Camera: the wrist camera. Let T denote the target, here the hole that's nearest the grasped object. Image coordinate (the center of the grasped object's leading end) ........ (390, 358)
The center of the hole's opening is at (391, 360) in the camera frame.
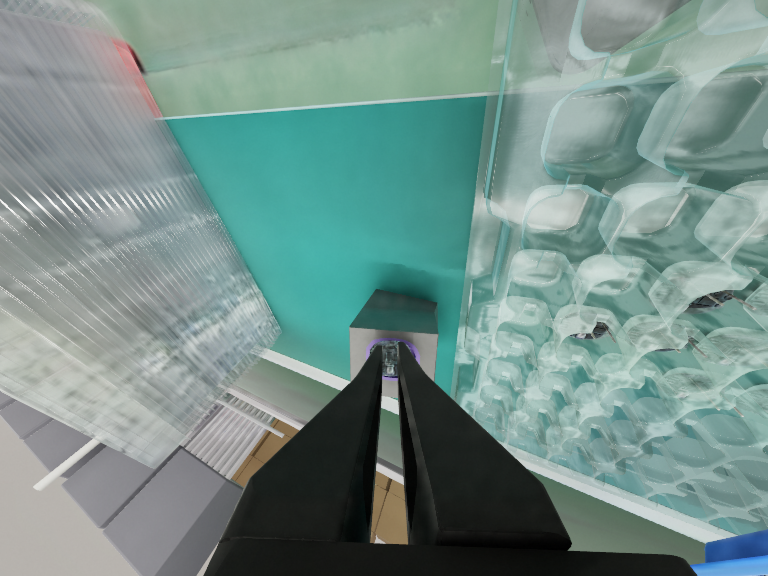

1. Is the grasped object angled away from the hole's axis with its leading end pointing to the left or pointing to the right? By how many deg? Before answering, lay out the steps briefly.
Leading end at (390, 358)
20 mm back along its center line: (390, 375)
If it were straight, that would be at (385, 380)
The difference has a component of 3.8 px to the right
At about 2.09 px/mm, that's 3.8 / 2.09 = 1.8 mm
Its tail end leans asin(1.8 / 20) = 5° that way, so its leading end points to the left
Final answer: left, 5°
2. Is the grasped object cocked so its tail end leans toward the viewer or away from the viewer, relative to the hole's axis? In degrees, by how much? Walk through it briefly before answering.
Leading end at (390, 358)
20 mm back along its center line: (390, 375)
If it were straight, that would be at (385, 380)
The difference has a component of 5.6 px toward the viewer
At about 1.78 px/mm, that's 5.6 / 1.78 = 3.1 mm
Its tail end leans asin(3.1 / 20) = 9° that way, so its leading end points away from the viewer
Final answer: toward, 9°
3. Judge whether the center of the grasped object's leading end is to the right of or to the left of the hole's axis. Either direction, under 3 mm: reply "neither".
neither
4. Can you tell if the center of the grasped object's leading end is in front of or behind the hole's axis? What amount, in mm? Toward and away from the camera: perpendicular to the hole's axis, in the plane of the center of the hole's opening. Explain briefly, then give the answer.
Leading end at (390, 358), hole at (391, 360)
Gap along the axis ≈ 8.1 mm
Pushed straight in, it lands at (391, 350)
Its miss has a component of 9.0 px toward the viewer
Scale that way ≈ 1.45 px/mm
Offset = 9.0 / 1.45 = 6.2 mm
Final answer: in front, 6.2 mm
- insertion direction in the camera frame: [0.14, -0.25, 0.96]
